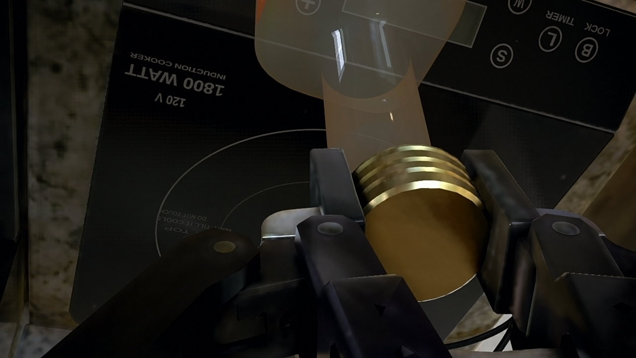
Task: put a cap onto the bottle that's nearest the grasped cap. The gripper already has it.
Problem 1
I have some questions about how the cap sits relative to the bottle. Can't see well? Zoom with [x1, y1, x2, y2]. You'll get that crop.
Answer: [290, 70, 510, 290]
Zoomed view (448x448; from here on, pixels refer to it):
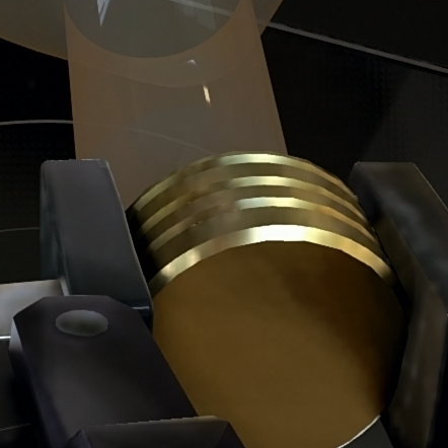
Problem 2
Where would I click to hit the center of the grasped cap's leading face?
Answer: x=238, y=272
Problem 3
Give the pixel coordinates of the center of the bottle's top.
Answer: x=188, y=209
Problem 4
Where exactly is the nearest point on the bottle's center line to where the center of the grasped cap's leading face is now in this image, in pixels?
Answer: x=197, y=267
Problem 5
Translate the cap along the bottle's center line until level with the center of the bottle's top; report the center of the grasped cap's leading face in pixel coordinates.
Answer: x=227, y=215
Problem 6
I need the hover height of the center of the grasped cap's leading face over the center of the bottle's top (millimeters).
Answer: 9.1 mm
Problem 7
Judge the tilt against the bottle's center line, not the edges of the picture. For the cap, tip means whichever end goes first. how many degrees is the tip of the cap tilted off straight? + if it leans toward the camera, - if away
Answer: -13°
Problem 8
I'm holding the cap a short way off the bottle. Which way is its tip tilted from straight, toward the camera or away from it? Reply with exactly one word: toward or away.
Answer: away
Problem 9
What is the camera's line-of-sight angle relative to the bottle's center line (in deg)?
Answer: 45°
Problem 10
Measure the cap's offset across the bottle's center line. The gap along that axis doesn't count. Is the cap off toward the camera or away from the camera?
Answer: away from the camera
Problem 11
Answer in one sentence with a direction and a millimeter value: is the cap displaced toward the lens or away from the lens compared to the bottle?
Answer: It is displaced 2.0 mm away from the lens.
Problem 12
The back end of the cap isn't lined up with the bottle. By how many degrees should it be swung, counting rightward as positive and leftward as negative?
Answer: -4°
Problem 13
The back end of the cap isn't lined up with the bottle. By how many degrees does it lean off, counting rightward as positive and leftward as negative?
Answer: +4°
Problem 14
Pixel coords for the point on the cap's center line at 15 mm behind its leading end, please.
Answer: x=263, y=352
